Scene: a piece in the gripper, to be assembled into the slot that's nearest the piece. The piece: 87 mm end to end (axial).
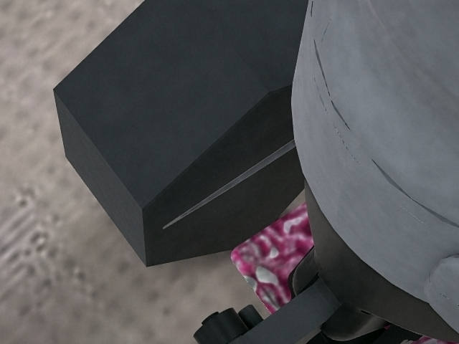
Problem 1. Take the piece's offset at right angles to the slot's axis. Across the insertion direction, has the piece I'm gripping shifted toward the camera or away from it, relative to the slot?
It has shifted away from the camera.

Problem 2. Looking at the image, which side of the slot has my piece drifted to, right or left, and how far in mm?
Right, 2 mm

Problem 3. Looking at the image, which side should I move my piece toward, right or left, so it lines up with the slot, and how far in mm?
Left, 2 mm

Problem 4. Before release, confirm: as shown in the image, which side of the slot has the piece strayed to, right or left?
Right
